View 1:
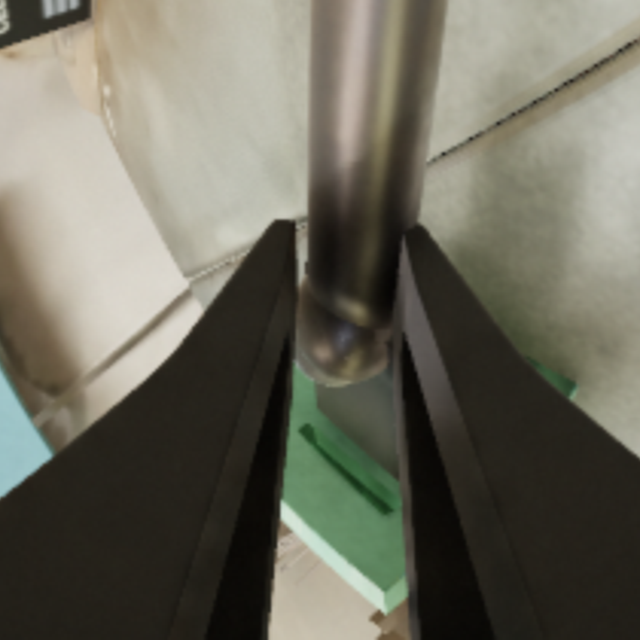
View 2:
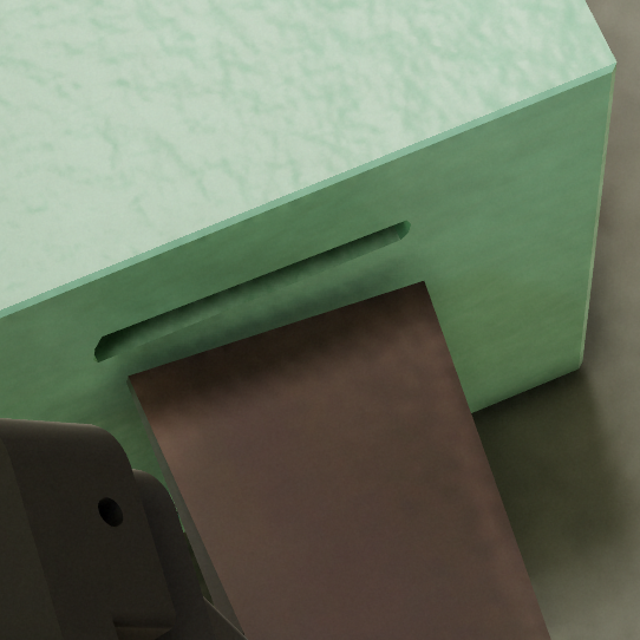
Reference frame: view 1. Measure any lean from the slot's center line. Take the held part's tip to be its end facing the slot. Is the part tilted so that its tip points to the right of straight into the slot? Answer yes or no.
no
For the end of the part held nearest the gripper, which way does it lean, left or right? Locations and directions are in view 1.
right
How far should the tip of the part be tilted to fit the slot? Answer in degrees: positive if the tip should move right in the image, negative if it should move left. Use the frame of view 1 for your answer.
+5°
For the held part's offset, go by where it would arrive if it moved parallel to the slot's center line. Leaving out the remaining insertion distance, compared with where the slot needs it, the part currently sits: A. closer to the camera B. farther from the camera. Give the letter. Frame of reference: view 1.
B
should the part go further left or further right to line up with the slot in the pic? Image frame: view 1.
further left
